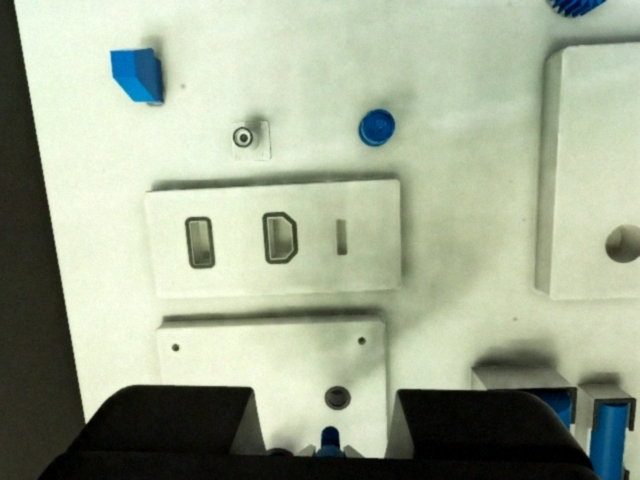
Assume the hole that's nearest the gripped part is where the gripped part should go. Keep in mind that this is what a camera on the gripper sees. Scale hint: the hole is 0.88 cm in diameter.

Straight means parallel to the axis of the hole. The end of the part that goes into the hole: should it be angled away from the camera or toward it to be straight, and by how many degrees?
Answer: Toward the camera, 10°
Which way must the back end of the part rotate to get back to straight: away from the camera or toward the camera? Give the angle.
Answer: Away from the camera, 10°
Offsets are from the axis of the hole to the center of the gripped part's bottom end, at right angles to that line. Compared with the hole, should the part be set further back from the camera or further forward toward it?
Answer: Further forward
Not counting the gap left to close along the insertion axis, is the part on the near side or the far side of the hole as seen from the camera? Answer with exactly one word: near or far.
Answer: far
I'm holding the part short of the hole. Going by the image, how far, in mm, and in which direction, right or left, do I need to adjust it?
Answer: 3.6 mm, right
